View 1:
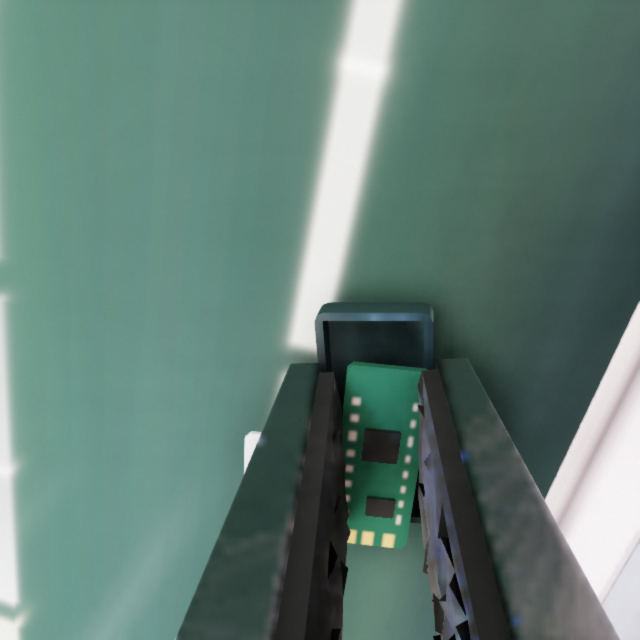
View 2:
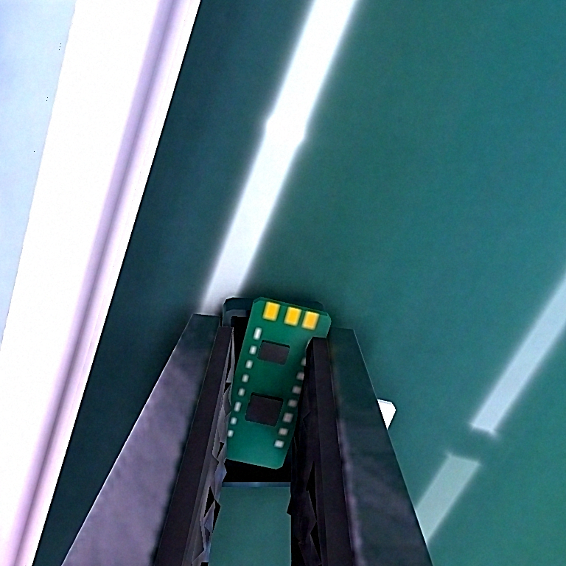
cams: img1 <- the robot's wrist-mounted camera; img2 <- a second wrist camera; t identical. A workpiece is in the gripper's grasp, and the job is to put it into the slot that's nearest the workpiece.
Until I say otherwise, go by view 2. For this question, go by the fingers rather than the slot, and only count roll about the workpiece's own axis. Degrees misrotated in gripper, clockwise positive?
+8.3°
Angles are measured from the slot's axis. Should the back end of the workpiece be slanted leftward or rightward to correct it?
It should be slanted rightward.
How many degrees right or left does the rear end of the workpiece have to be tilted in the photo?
7.8° right.
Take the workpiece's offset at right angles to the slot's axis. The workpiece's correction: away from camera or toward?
Away from the camera.
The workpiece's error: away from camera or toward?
Toward the camera.
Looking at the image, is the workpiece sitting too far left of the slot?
No
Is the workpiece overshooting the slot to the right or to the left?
right
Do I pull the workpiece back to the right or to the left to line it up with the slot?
left
